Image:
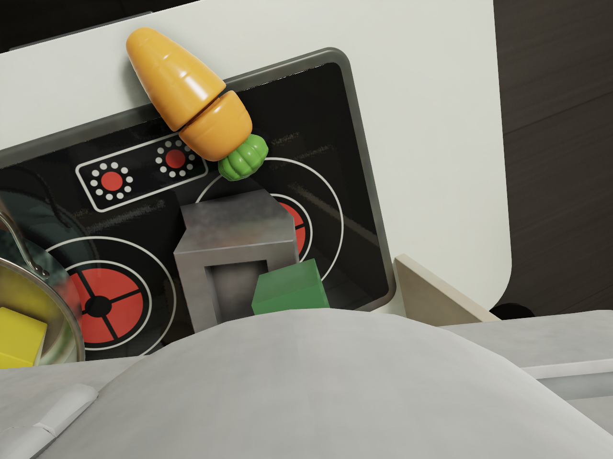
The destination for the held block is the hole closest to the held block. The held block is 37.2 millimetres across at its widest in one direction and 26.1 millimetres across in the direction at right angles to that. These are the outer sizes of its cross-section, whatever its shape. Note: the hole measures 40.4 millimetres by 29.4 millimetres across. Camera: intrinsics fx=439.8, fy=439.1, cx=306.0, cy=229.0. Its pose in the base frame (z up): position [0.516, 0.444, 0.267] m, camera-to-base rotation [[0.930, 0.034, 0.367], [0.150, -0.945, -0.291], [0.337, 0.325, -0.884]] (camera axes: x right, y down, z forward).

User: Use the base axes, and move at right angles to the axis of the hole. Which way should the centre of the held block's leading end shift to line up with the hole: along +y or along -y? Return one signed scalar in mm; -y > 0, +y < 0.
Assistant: 8.2
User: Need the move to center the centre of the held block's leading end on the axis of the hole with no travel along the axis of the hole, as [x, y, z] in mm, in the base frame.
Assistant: [-24.9, -8.2, -8.8]
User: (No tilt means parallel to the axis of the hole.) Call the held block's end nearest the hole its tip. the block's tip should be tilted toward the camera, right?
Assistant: yes
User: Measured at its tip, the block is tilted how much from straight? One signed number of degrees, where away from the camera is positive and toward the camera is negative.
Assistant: +13°
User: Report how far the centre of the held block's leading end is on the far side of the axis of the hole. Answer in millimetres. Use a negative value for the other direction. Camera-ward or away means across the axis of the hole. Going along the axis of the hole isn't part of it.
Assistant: -7.1
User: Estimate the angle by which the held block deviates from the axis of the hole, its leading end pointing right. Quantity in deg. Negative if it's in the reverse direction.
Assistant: 1
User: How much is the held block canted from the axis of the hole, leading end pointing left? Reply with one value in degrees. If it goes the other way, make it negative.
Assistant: -1
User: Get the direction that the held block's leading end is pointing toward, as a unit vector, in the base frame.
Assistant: [0.33, -0.10, -0.94]
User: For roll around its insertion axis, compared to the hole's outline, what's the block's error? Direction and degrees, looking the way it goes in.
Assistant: Counterclockwise 11°
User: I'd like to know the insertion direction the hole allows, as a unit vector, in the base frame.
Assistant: [0.30, 0.11, -0.95]
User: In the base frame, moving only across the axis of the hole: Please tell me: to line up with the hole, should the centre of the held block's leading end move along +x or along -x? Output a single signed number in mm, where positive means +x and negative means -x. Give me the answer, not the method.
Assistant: -24.9
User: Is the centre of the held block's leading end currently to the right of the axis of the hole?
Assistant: Yes
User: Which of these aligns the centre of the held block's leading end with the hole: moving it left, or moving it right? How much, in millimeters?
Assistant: Left, 26.7 mm
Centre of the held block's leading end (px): (299, 303)
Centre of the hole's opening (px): (242, 299)
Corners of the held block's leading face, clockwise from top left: (259, 275), (314, 258), (337, 331), (284, 347)
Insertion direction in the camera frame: [-0.02, -0.41, 0.91]
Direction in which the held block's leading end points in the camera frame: [-0.03, -0.20, 0.98]
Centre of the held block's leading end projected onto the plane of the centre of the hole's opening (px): (298, 291)
